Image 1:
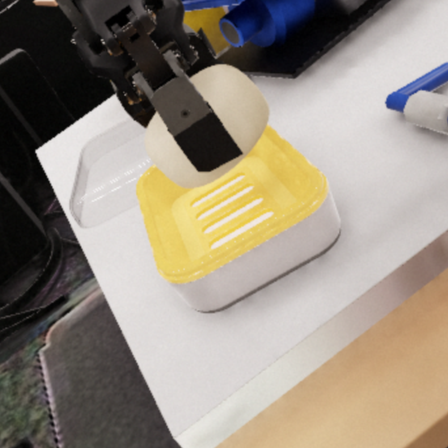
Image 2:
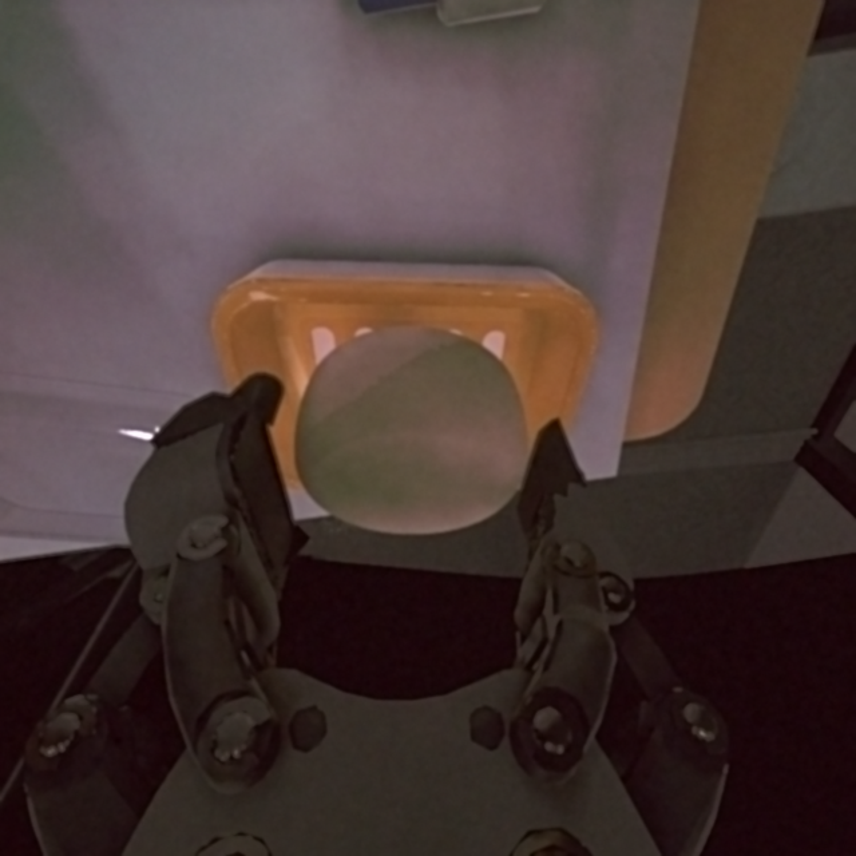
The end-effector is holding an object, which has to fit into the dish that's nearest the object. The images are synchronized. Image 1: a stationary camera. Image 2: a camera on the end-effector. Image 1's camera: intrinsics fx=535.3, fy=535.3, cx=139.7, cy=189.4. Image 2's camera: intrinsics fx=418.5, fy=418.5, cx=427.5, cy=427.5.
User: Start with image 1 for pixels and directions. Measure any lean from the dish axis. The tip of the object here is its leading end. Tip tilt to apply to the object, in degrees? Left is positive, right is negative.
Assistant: +13°
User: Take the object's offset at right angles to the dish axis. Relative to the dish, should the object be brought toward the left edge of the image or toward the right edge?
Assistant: It should be brought toward the left edge.
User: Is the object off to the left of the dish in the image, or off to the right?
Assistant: It's off to the right.
